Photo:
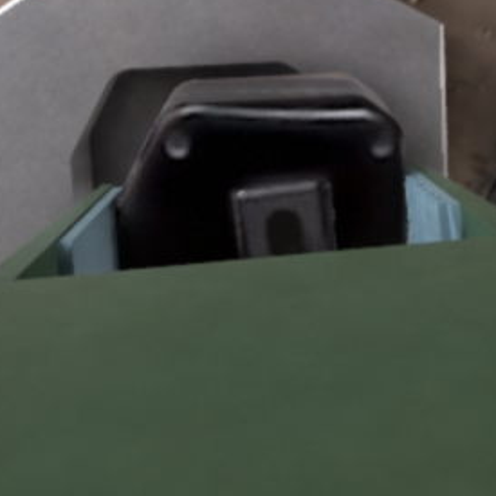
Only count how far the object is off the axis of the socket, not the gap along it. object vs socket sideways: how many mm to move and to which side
18.4 mm, left

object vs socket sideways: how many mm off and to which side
18.4 mm, right
